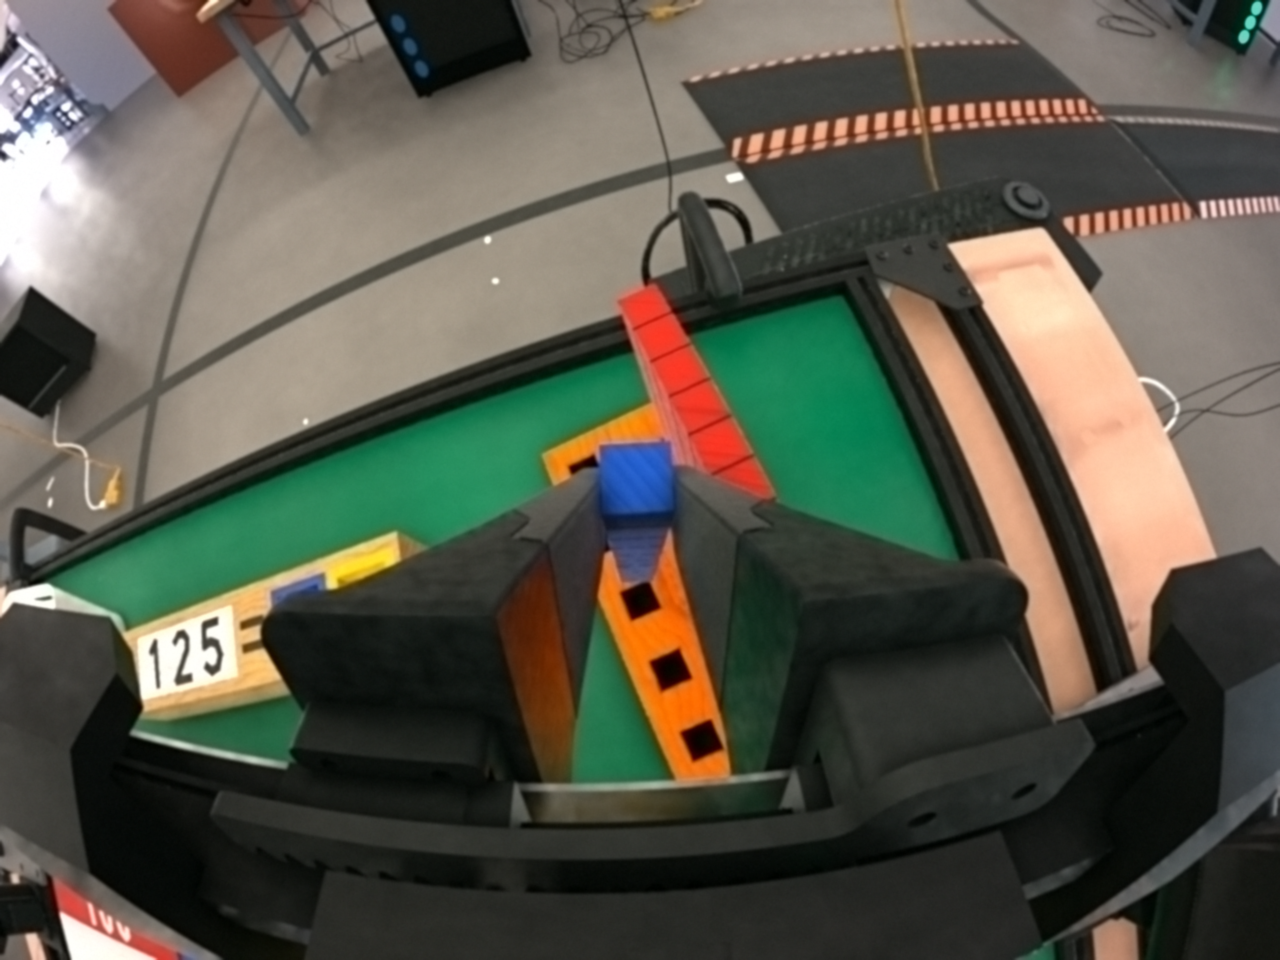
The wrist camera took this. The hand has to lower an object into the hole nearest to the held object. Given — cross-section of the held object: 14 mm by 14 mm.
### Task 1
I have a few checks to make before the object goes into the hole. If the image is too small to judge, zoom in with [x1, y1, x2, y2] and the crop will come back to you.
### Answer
[570, 520, 720, 670]
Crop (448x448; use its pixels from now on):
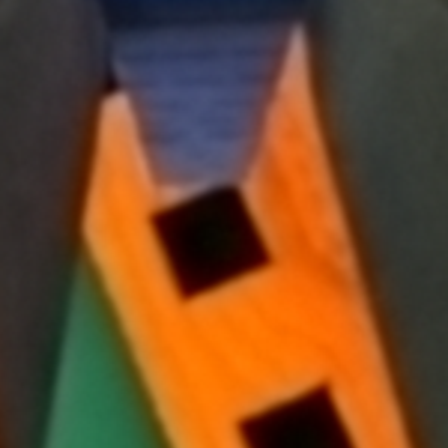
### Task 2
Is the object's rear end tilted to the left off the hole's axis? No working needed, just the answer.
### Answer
no
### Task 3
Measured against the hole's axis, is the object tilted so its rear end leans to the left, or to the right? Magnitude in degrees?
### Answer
10° right
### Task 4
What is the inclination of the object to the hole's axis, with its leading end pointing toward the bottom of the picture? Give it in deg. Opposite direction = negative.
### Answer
-5
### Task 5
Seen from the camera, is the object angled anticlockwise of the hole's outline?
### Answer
No
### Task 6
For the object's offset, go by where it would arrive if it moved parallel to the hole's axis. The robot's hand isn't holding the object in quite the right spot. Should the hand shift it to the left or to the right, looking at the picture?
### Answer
It should shift it to the left.
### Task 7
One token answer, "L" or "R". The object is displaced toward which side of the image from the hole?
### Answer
R
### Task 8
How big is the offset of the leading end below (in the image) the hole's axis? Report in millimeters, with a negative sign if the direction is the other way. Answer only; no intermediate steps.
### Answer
-9.4
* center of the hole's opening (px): [209, 238]
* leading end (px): [197, 137]
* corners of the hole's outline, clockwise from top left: [142, 213], [236, 170], [277, 263], [182, 306]
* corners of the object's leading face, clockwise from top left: [145, 90], [244, 86], [249, 184], [150, 189]
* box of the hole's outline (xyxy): [142, 170, 277, 306]
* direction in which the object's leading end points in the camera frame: [-0.01, 0.26, 0.96]
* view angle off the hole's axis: 13°
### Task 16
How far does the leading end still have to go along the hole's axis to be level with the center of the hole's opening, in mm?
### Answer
Unclear from nearly end-on: about 16 to 45 mm. A side view would help.
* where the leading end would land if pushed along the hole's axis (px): [234, 178]
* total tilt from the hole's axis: 11°
